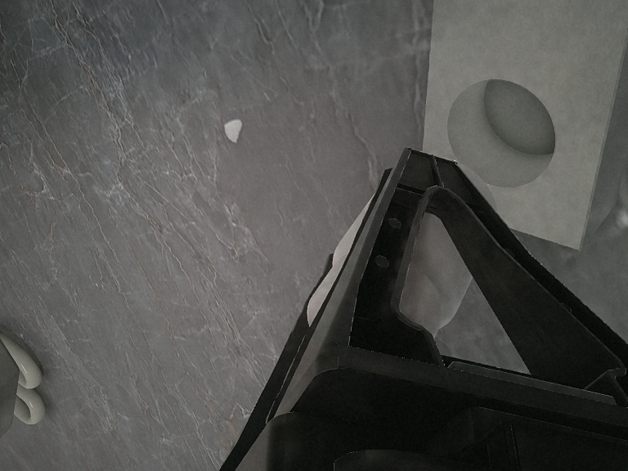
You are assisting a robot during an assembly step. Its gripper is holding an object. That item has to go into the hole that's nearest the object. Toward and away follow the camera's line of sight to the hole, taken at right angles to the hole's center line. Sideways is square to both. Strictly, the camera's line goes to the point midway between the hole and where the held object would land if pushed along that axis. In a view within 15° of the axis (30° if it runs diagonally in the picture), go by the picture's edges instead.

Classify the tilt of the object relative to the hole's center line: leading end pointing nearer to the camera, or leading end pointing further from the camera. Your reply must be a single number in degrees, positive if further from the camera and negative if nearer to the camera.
2
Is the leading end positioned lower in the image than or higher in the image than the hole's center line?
lower
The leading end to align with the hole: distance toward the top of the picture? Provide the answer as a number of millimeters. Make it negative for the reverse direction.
3
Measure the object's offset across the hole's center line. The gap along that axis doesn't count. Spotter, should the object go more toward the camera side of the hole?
Yes
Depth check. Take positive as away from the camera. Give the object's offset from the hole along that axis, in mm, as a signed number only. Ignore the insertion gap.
+4
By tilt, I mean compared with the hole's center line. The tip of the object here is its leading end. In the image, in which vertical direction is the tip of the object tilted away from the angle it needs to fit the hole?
Up
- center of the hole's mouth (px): [499, 135]
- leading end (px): [440, 203]
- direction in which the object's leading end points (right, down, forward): [0.43, -0.56, 0.71]
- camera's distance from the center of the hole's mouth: 21.6 cm
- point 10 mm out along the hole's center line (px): [483, 147]
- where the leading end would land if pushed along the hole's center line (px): [498, 151]
